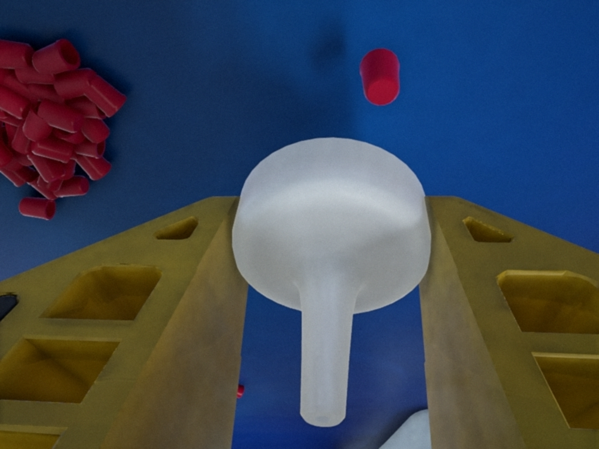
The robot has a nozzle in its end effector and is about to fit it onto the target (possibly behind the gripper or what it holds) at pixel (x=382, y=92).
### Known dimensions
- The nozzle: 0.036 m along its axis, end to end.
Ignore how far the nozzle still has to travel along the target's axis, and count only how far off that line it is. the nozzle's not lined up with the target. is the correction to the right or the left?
to the right

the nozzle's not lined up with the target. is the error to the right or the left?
to the left

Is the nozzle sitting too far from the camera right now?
Yes

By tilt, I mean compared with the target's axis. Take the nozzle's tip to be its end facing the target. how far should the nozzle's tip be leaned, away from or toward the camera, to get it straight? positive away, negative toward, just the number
-2°
